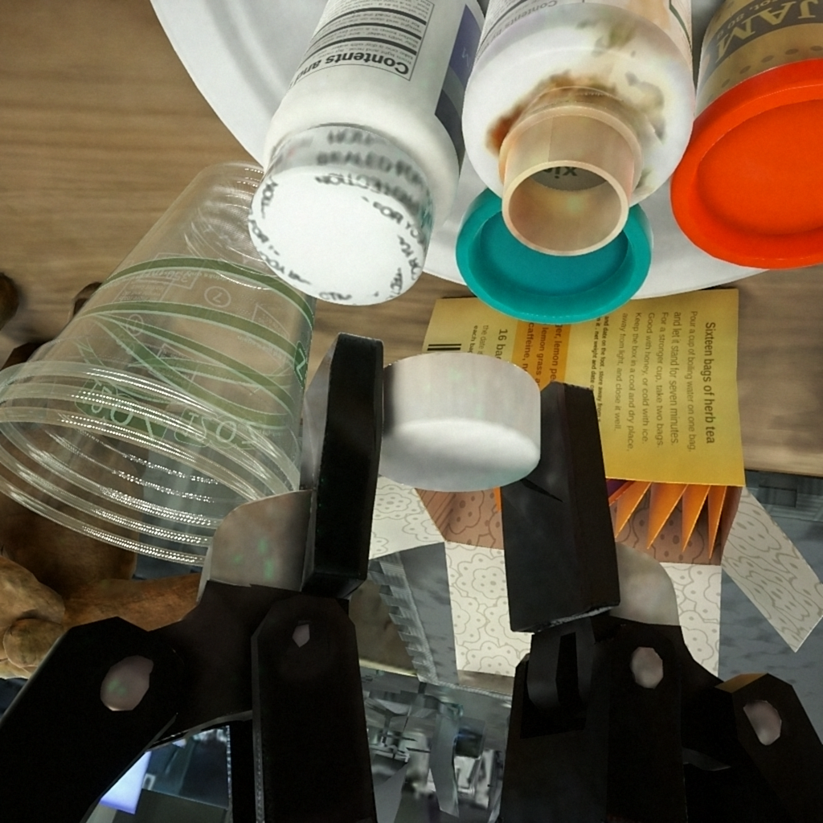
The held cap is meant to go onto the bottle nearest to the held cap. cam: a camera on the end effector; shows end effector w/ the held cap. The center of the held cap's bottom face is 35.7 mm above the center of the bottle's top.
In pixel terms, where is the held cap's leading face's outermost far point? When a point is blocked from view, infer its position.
(449, 432)
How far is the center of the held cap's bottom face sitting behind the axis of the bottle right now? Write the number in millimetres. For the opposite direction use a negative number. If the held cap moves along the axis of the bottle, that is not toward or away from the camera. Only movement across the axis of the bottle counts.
7.9
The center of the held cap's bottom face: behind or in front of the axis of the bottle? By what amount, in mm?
Behind, 7.9 mm
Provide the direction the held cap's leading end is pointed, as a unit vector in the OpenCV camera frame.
[0.04, -0.89, 0.46]
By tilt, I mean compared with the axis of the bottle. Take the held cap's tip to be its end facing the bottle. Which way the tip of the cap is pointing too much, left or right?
It points too much to the left.
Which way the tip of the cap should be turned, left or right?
It should be turned to the right.
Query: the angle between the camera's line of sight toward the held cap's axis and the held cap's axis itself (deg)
61 degrees
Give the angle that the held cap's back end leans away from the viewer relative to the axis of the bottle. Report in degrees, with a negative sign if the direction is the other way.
4
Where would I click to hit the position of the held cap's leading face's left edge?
(366, 393)
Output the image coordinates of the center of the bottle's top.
(563, 212)
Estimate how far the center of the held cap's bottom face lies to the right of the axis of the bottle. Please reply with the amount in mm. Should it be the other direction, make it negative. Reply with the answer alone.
-12.9
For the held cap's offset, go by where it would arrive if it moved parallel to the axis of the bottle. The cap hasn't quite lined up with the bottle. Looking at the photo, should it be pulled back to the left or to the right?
It should be pulled back to the right.
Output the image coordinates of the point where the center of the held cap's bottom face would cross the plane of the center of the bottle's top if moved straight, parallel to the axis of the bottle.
(485, 235)
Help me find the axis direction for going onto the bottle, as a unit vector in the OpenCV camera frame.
[0.20, -0.83, 0.51]
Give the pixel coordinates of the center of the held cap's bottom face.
(452, 395)
